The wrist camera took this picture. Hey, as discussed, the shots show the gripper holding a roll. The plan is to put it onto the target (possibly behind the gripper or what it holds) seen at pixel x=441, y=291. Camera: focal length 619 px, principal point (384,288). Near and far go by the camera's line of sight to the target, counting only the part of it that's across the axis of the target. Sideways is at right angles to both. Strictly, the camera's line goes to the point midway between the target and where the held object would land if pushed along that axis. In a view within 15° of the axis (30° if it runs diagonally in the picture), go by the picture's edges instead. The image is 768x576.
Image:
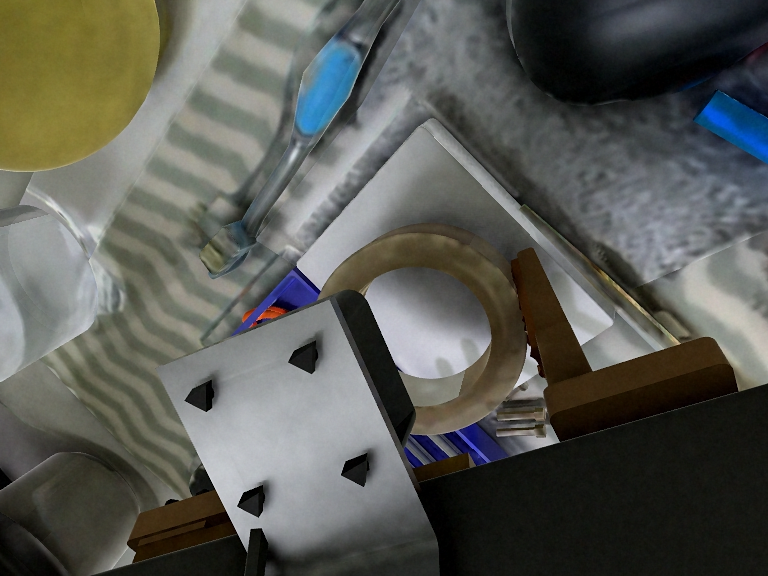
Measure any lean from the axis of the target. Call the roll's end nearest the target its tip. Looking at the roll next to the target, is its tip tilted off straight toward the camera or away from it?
Its tip is tilted off away from the camera.
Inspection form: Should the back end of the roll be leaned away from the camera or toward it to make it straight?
The back end should be leaned 16.0° away from the camera.
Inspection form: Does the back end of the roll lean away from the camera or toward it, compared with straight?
The back end leans 16.0° toward the camera.
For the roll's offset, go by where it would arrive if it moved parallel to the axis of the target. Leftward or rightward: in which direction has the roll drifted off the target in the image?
Rightward
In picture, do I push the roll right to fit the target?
No
